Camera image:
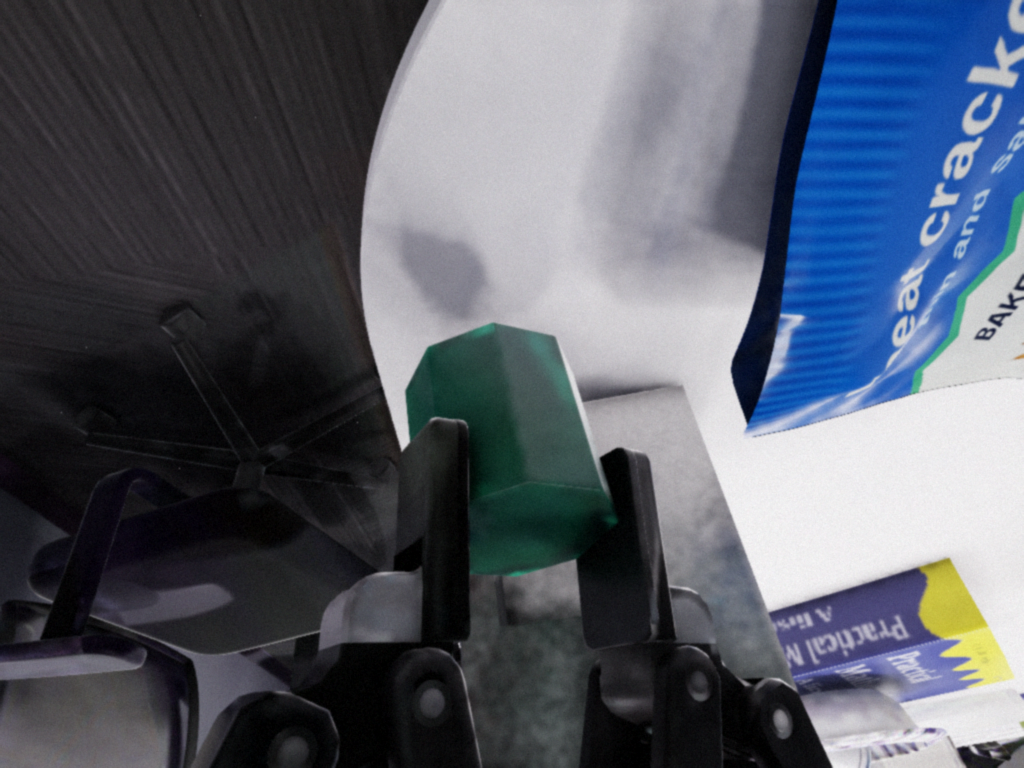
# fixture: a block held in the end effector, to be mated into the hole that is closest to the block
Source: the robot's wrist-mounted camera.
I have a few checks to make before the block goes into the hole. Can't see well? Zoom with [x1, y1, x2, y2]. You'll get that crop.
[340, 290, 770, 720]
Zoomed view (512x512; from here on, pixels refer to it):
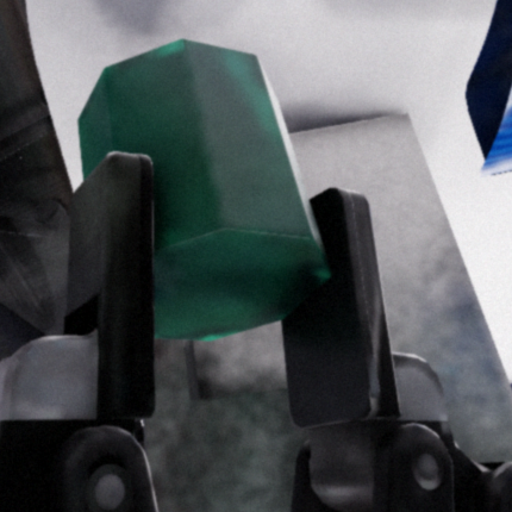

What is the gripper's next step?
Tilt the block's back end 11.7° right, pivoting on its leading end. Turn it 3.1° clockwise, as seen from its back end. Move the block 5 mm right and 1 mm away from the camera. Then guide it straight in.

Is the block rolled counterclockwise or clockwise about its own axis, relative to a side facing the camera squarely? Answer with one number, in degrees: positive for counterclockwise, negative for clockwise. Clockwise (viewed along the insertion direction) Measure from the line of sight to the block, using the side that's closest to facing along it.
-20.6
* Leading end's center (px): [227, 236]
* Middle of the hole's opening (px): [262, 297]
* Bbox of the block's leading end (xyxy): [170, 142, 296, 346]
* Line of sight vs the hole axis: 23.6°
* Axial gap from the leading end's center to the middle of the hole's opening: 35 mm
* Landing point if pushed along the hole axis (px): [243, 306]
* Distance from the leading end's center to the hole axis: 5 mm
